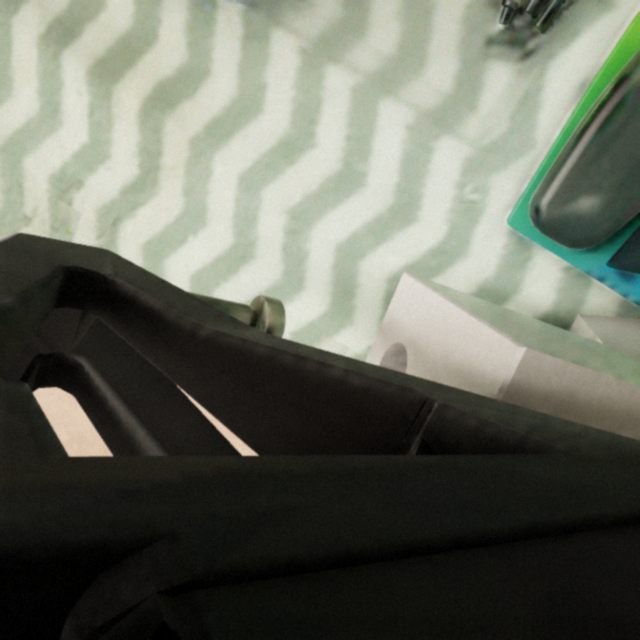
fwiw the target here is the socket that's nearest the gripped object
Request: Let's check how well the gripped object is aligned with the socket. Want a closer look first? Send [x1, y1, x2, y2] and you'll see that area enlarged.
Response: [190, 280, 410, 500]
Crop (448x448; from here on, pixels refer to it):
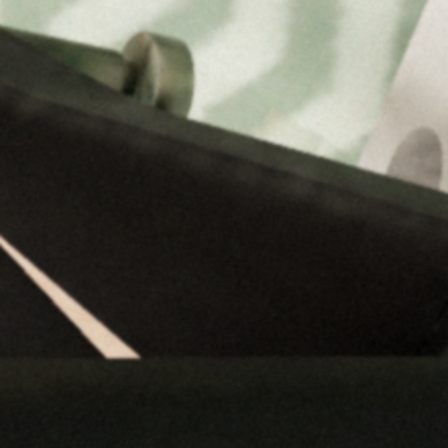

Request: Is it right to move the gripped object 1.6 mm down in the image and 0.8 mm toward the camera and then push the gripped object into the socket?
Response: No. Swing the gripped object's rear end 5° up in the image and 11° away from the camera, pivoting on its leading end. Then make that move, and push it straight in.

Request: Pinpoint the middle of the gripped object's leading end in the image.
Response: (173, 95)

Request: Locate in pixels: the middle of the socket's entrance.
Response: (409, 184)

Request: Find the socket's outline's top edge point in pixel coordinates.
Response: (427, 126)

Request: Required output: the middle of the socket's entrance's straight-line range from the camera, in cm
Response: 11.3 cm

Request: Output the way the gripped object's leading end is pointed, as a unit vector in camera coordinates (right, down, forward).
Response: [0.84, 0.18, 0.51]

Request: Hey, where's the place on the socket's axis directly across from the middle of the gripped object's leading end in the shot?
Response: (170, 113)

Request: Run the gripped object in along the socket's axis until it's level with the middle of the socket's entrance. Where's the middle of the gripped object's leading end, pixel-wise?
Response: (411, 167)
